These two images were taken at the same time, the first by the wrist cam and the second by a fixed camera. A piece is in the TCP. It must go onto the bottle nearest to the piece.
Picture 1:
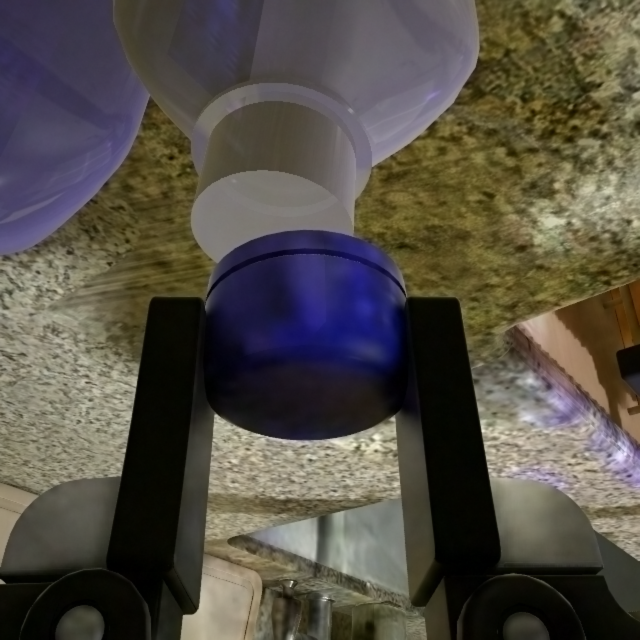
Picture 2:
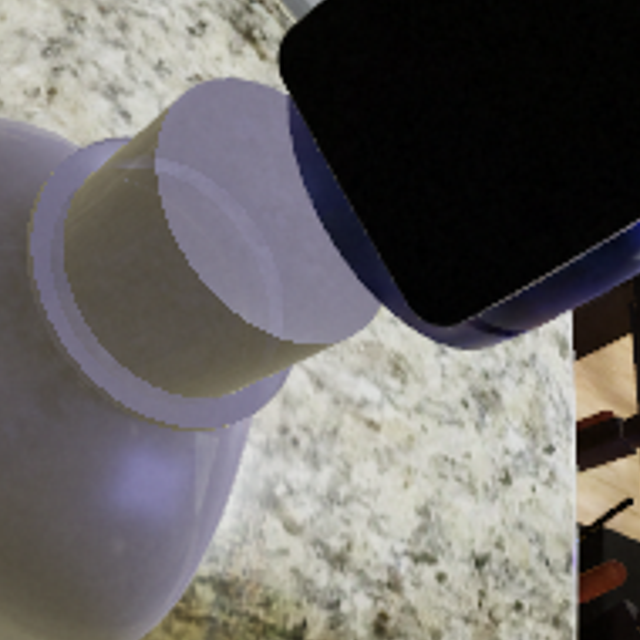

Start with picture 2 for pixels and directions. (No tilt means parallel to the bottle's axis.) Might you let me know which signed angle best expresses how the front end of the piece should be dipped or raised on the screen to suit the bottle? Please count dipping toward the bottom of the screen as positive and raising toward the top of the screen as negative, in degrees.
+2.2°
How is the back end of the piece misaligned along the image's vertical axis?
Tilted down
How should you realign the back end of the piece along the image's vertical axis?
Tilt it up
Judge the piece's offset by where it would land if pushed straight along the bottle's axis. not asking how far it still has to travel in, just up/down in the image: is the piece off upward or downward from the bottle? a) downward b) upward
a
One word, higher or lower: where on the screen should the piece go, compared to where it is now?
higher
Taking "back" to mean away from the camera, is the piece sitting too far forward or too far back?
too far back
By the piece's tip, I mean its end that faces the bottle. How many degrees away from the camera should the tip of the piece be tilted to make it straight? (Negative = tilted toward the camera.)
4.4°
